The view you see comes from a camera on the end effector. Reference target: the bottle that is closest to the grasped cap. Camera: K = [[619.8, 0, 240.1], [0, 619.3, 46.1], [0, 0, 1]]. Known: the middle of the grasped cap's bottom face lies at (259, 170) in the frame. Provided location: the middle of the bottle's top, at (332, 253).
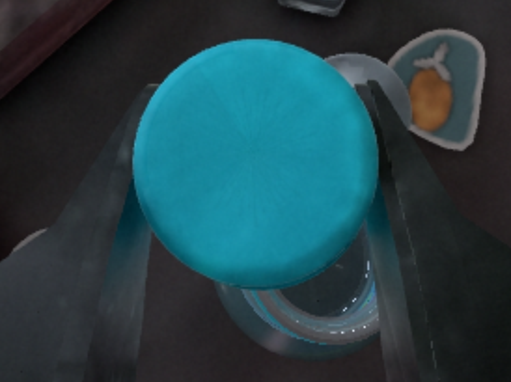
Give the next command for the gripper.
Move the grasped cap 11 mm to the right and 11 mm toward the bottom of the picture. Then guide it straight on.

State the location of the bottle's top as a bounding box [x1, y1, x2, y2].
[253, 172, 413, 340]

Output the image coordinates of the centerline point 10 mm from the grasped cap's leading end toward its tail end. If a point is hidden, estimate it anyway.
(256, 161)

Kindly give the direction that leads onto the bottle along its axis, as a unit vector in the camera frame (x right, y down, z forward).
[0.07, 0.31, 0.95]

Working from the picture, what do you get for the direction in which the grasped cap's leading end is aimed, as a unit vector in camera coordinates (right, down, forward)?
[0.07, 0.31, 0.95]

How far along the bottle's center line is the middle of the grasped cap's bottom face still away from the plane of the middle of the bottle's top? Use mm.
Can't tell exactly when looking along the axis: probably 6 to 17 mm. A look from the side would help.

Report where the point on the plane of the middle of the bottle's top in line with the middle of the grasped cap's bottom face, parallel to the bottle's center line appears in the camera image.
(261, 177)
